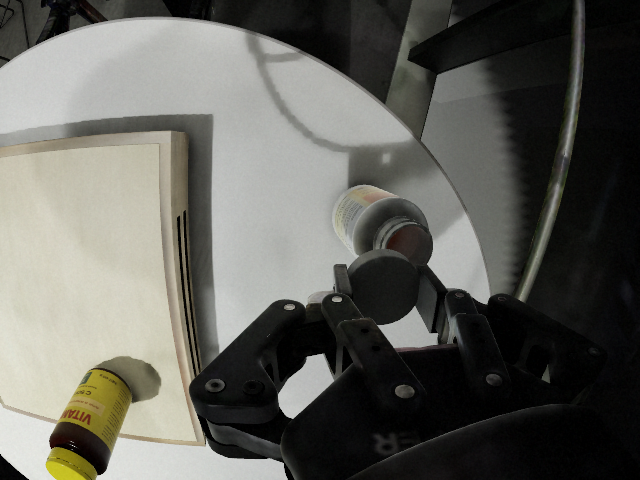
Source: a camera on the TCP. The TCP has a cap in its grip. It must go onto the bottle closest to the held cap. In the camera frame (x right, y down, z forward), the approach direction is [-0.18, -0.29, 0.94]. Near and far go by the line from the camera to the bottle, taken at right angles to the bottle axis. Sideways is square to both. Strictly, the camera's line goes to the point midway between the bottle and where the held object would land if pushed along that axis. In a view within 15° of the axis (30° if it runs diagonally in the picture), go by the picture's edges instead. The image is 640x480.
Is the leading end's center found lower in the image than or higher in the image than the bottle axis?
lower
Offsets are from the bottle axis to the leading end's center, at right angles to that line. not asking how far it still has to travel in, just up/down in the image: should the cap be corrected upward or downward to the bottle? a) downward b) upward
b
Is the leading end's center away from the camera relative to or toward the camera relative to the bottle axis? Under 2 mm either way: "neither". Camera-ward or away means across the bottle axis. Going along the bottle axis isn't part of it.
toward
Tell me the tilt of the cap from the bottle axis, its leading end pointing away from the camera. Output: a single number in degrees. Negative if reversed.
+7
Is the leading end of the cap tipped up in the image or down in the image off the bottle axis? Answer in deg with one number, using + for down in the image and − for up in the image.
-6
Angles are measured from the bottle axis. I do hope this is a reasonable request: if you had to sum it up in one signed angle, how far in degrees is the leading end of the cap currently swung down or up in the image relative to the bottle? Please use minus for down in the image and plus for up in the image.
+6°
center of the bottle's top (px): (409, 251)
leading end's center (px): (379, 283)
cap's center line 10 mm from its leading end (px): (383, 291)
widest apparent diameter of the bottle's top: 56 px
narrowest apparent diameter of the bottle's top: 47 px
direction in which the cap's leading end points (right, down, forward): [-0.02, -0.30, 0.96]
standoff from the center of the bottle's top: 22 mm
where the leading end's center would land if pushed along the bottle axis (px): (367, 268)
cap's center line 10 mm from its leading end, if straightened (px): (386, 291)
